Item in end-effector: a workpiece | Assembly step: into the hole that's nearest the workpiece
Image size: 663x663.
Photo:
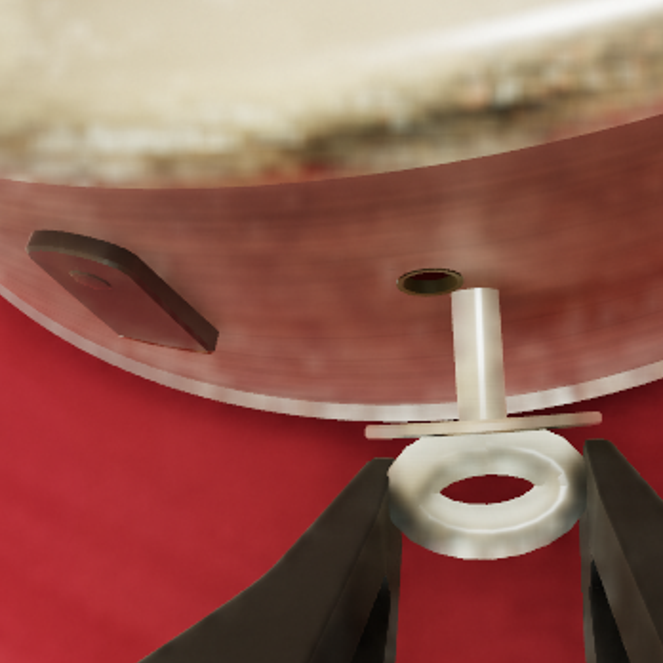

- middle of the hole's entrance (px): (430,284)
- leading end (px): (474,291)
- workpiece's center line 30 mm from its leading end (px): (491,545)
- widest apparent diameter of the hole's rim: 53 px
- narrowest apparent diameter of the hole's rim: 20 px
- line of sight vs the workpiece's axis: 82°
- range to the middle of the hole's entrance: 11.1 cm
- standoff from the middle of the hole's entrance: 1.1 mm
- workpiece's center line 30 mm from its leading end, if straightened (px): (497,545)
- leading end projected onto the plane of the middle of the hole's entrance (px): (473,283)

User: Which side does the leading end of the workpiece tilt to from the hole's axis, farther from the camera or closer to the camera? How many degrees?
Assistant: closer, 14°

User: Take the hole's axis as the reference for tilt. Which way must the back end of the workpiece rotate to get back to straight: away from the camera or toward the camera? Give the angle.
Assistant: Toward the camera, 14°

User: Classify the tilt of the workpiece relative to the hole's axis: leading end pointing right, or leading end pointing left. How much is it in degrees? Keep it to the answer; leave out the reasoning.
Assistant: right, 1°

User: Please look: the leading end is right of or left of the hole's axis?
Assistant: right

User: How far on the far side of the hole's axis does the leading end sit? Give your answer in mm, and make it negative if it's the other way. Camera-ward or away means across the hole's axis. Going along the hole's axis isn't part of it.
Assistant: 0.6
